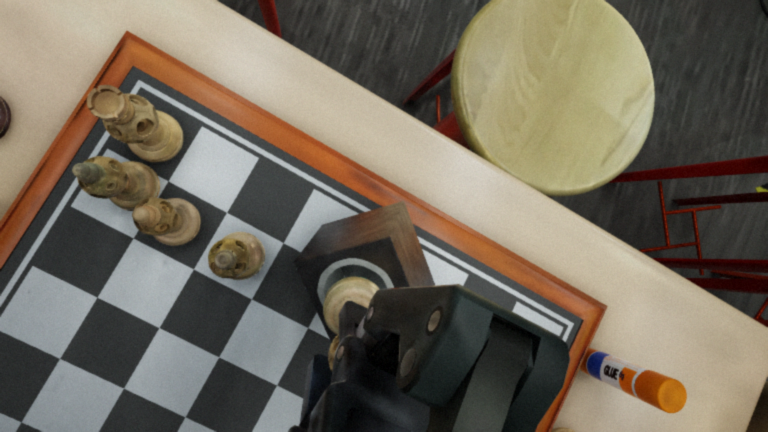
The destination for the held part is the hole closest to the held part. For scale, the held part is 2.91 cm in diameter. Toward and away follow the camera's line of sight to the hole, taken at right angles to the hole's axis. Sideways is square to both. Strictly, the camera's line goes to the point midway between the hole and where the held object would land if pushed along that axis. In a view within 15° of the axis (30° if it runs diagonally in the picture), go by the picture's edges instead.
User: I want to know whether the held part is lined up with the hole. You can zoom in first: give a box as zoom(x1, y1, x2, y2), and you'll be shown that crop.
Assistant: zoom(290, 220, 420, 350)
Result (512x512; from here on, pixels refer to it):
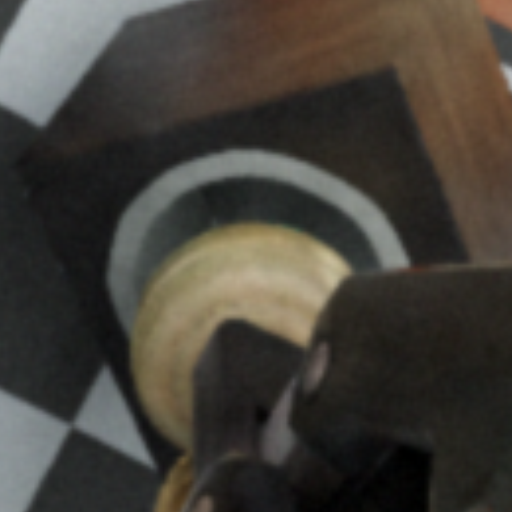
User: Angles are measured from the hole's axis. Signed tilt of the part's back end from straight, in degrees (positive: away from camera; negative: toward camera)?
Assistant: -10.7°
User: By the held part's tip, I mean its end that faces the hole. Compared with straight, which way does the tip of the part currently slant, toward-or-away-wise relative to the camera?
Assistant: Away from the camera
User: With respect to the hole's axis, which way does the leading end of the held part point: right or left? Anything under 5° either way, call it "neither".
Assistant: left
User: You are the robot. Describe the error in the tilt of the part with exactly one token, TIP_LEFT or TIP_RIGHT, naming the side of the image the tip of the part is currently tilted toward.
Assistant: TIP_LEFT
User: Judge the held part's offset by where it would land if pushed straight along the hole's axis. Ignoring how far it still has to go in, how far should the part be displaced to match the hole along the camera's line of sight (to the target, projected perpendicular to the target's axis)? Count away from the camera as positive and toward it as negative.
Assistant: -1.4 mm
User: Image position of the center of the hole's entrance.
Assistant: [260, 291]
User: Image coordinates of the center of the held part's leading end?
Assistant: [252, 325]
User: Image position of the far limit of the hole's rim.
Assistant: [218, 390]
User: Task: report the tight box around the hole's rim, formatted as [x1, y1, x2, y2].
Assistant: [134, 175, 389, 401]
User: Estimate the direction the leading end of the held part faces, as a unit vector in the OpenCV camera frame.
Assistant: [-0.08, -0.28, 0.96]
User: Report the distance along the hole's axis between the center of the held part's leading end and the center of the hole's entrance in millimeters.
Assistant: 5.4 mm
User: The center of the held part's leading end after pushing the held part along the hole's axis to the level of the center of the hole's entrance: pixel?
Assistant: [262, 302]
